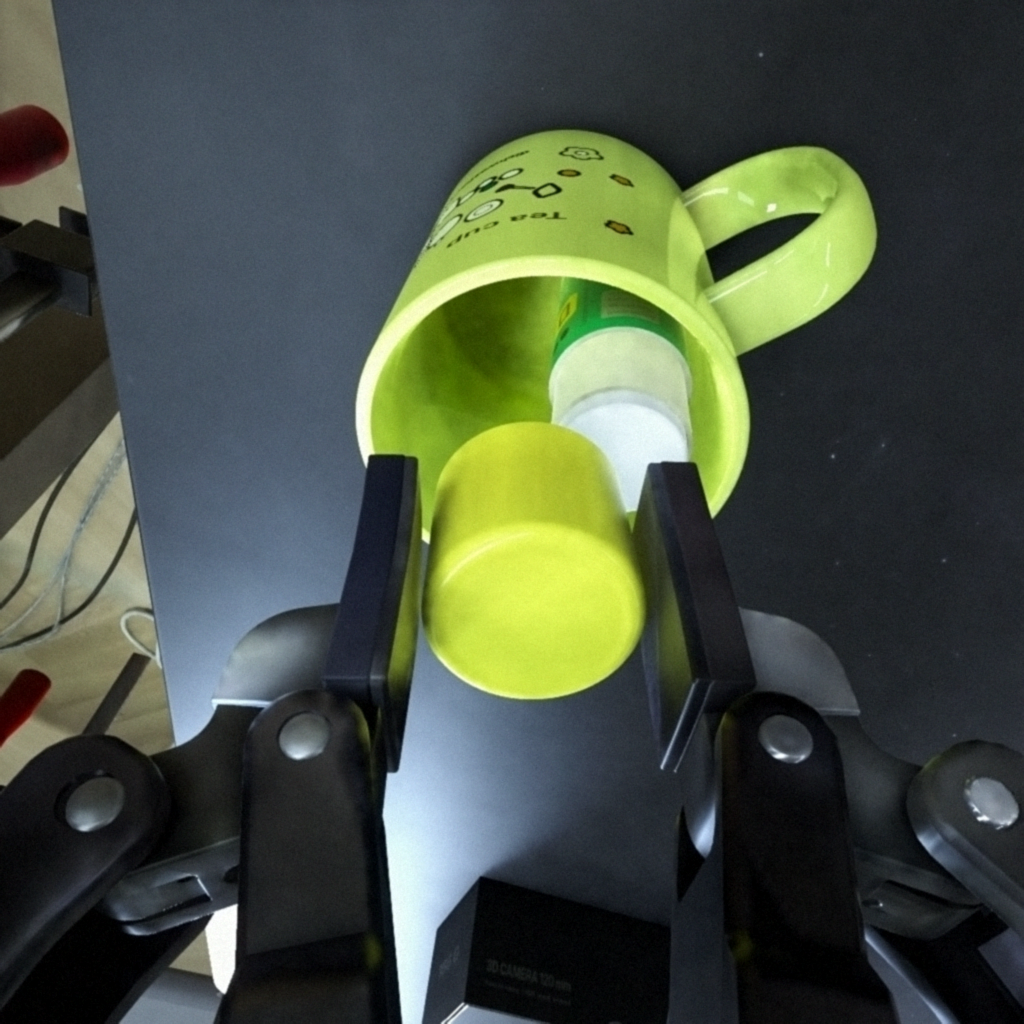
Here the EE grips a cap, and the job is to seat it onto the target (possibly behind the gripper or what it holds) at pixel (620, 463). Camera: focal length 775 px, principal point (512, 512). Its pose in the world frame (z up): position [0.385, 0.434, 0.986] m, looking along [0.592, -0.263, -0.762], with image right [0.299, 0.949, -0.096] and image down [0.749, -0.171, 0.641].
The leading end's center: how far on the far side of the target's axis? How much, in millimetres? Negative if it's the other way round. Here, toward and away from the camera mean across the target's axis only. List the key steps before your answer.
Leading end at (528, 505), target at (620, 463)
Gap along the axis ≈ 18.8 mm
Pushed straight on, it lands at (536, 439)
Its miss has a component of 19.4 px to the near side
Scale that way ≈ 4.44 px/mm
Offset = 19.4 / 4.44 = 4.4 mm
=> -4.4
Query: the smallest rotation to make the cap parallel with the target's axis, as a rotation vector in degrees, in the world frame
[8, 5, 0]
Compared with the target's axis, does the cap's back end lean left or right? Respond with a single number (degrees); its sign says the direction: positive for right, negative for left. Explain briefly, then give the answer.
Leading end at (528, 505)
20 mm back along its center line: (532, 580)
If it were straight, that would be at (517, 592)
The difference has a component of 14.7 px right
At about 6.94 px/mm, that's 14.7 / 6.94 = 2.1 mm
Its back end leans asin(2.1 / 20) = 6° that way, so its leading end points left
=> 6
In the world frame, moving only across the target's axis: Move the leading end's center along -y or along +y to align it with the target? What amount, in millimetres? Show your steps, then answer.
Move right ≈ 15.6 mm, along [0.29, 0.96, 0.00]
Move to the far side ≈ 4.4 mm, along [0.96, -0.29, 0.00]
y: 15.6 × 0.96 + 4.4 × -0.29 = 13.7 mm
=> +y, 13.7 mm
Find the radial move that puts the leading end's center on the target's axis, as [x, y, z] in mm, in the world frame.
[8.7, 13.6, 0.0]
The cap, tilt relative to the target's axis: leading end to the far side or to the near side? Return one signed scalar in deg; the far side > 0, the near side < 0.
7
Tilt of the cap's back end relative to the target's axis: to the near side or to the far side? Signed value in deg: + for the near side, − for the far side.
7
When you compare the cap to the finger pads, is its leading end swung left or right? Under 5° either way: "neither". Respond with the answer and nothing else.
neither
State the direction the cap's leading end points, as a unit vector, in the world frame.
[0.09, -0.14, -0.99]
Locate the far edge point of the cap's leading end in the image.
(528, 578)
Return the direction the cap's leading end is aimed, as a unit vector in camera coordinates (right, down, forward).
[-0.01, -0.54, 0.84]
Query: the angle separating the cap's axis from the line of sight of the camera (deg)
32°
